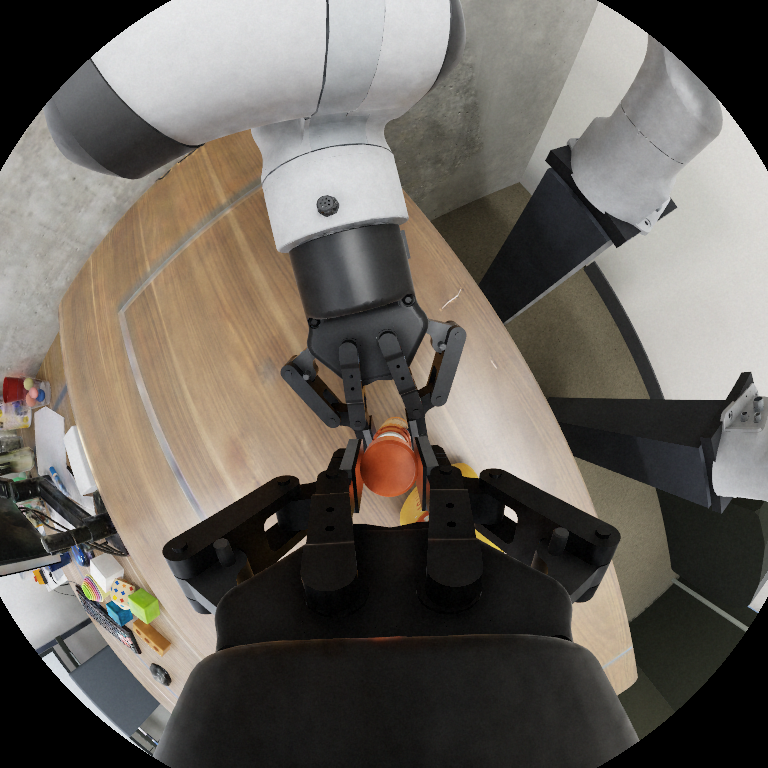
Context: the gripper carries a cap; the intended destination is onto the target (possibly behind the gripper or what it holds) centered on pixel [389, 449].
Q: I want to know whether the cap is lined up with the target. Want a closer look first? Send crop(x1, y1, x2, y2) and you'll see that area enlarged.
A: crop(350, 400, 450, 500)
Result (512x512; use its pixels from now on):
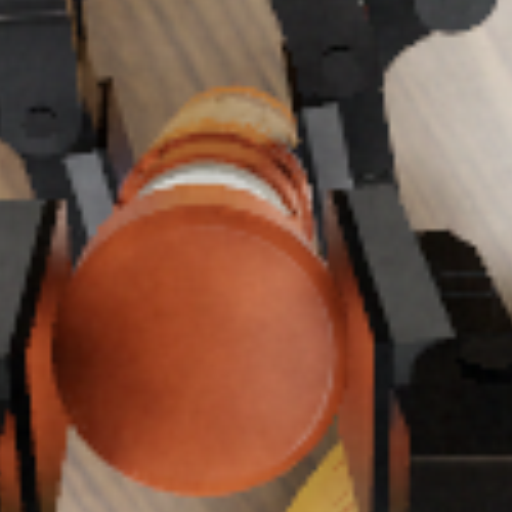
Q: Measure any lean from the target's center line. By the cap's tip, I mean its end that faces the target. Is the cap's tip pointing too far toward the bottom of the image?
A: Yes
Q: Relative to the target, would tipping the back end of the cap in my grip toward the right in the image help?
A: No
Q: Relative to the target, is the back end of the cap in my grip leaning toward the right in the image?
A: Yes
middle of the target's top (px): (204, 252)
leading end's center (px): (199, 311)
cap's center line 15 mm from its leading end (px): (200, 336)
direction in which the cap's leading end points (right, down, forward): [0.01, 0.09, 1.00]
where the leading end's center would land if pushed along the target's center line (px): (217, 253)
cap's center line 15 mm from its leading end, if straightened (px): (188, 345)
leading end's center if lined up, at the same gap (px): (184, 310)
